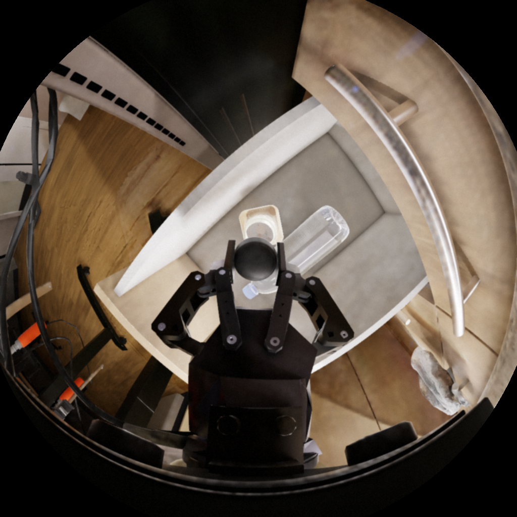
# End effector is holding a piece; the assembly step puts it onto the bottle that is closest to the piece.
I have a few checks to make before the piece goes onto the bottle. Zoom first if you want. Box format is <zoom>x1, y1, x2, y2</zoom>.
<zoom>220, 210, 320, 310</zoom>
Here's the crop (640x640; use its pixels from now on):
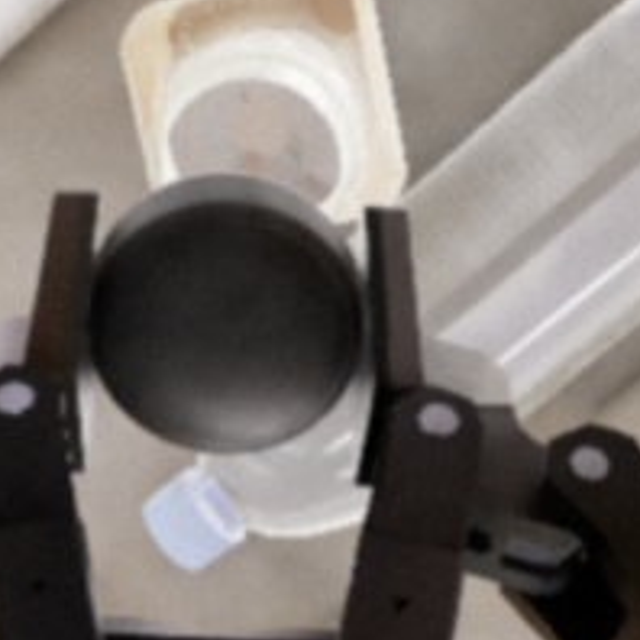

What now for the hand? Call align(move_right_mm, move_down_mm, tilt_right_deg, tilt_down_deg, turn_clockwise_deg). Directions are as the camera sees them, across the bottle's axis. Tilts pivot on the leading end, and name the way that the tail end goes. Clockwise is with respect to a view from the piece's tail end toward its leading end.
align(2.7, -14.8, -3, -6, 0)

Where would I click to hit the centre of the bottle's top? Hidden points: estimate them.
(251, 169)

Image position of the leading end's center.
(225, 297)

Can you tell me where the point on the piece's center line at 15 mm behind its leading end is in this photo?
(225, 335)

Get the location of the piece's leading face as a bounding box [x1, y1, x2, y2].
[93, 169, 357, 415]

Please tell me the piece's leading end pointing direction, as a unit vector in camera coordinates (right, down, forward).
[-0.01, -0.37, 0.93]

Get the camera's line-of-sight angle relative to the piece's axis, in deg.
21 degrees

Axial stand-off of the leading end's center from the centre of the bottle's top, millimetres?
Unclear when looking along the axis: probably 11 to 33 mm. A side view would settle it.

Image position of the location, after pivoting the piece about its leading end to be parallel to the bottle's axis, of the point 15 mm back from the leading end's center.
(219, 325)

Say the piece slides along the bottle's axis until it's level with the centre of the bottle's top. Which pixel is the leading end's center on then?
(235, 254)

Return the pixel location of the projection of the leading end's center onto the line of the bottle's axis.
(243, 199)
